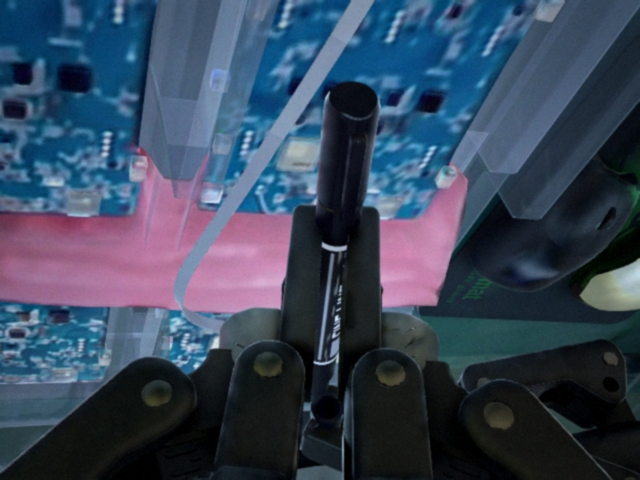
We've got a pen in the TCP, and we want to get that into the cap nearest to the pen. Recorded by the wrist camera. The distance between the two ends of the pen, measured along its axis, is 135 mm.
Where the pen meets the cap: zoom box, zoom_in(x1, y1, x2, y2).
zoom_in(270, 360, 370, 460)
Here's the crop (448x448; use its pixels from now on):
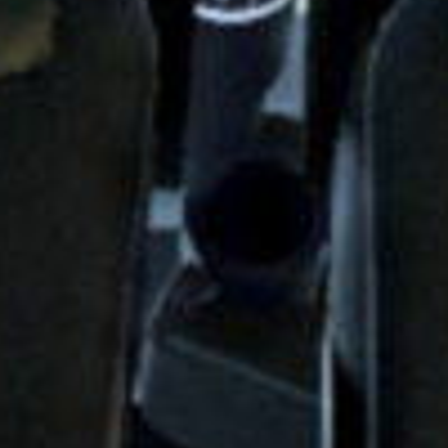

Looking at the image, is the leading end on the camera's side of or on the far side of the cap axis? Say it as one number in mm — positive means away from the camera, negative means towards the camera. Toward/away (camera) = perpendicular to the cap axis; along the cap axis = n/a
0

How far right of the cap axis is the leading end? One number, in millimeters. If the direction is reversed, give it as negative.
-5

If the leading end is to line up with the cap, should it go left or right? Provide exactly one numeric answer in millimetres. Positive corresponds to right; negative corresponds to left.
5

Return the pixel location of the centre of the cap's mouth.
(257, 212)

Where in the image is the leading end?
(197, 198)

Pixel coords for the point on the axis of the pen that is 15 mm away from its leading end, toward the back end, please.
(208, 113)

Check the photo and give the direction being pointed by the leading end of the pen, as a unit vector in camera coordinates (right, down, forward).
[-0.06, 0.58, 0.81]

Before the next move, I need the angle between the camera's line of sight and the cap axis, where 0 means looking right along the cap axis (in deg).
23

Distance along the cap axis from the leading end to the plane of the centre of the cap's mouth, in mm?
1 mm

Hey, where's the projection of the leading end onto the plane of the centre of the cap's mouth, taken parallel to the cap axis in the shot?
(196, 202)

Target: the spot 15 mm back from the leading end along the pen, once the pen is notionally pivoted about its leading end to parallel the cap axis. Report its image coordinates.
(208, 113)
